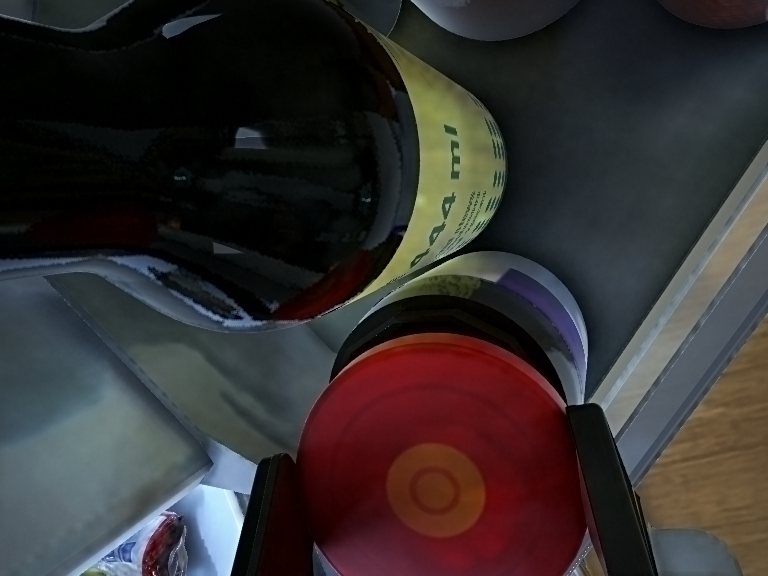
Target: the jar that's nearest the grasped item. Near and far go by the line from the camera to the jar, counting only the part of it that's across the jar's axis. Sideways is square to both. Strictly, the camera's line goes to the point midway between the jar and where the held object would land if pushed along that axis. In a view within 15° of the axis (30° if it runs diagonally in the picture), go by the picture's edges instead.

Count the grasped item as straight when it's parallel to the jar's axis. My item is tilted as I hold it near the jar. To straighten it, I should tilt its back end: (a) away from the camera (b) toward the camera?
a
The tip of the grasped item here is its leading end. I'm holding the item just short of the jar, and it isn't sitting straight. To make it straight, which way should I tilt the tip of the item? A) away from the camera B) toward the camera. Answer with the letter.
B
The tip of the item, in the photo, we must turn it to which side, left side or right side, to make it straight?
right
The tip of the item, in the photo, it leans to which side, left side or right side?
left
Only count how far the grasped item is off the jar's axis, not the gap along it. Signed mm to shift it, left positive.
7 mm
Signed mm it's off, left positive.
-7 mm
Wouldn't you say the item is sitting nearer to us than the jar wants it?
No
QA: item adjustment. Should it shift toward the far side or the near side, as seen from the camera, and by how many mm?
Near side, 3 mm
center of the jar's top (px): (432, 427)
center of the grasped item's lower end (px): (440, 468)
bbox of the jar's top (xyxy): [327, 315, 551, 534]
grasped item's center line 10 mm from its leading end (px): (435, 488)
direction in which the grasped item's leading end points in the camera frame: [0.21, -0.14, 0.97]
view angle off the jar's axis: 27°
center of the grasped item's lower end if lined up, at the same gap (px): (421, 443)
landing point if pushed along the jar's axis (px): (450, 450)
